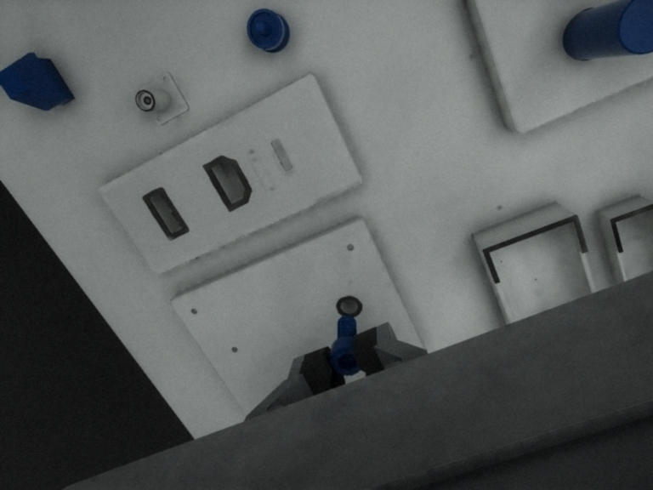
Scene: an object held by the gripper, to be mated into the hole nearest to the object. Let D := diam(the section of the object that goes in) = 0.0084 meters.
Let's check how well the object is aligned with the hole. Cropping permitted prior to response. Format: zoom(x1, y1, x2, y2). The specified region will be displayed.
zoom(280, 250, 420, 390)
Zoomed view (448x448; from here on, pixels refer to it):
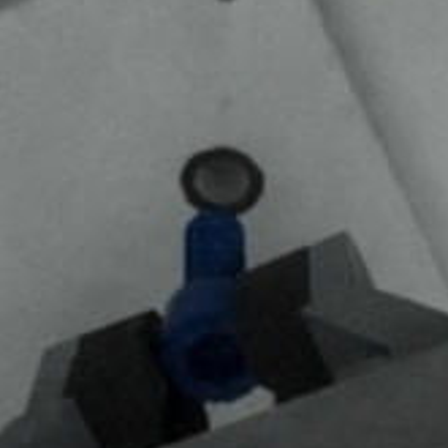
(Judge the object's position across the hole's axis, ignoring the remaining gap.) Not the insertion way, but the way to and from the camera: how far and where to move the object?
4.9 mm farther from the camera
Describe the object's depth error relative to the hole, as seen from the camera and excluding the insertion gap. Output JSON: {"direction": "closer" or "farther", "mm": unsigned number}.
{"direction": "closer", "mm": 4.9}
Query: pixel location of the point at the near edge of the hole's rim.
(224, 158)
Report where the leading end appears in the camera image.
(214, 233)
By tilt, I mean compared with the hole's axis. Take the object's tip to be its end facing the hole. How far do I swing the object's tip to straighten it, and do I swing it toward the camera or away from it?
2°, toward the camera
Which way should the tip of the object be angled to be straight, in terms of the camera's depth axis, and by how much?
Toward the camera, 2°
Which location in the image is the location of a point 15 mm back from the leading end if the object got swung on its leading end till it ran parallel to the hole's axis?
(207, 298)
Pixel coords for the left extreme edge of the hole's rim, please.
(193, 179)
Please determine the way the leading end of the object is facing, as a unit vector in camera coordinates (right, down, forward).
[0.05, -0.34, 0.94]
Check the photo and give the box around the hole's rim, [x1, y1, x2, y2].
[193, 158, 249, 207]
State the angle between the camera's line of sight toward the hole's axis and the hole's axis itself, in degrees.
31
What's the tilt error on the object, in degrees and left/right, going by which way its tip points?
3° left
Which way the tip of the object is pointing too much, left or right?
It points too much to the left.
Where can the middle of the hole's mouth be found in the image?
(221, 183)
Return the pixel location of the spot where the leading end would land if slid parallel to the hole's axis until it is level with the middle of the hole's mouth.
(222, 155)
